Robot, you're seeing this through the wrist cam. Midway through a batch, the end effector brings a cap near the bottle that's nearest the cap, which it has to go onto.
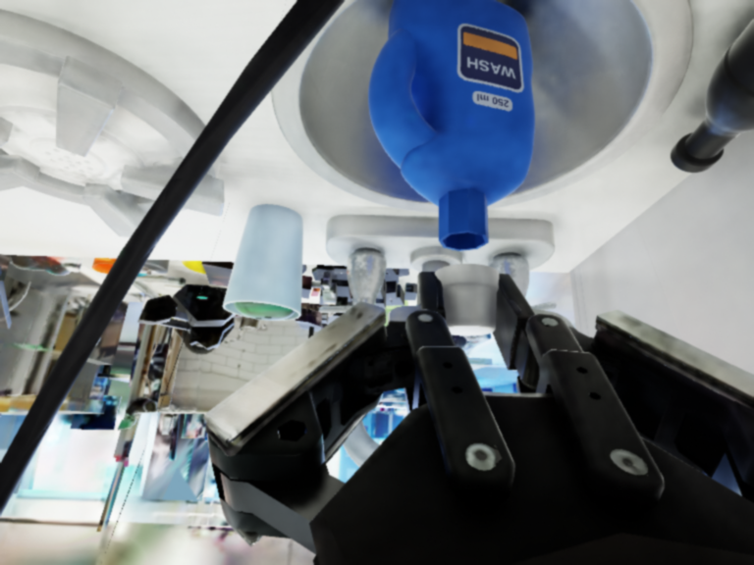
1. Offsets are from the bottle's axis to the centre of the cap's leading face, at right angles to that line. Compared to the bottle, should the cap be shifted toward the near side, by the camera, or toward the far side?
Toward the near side, 2 mm.
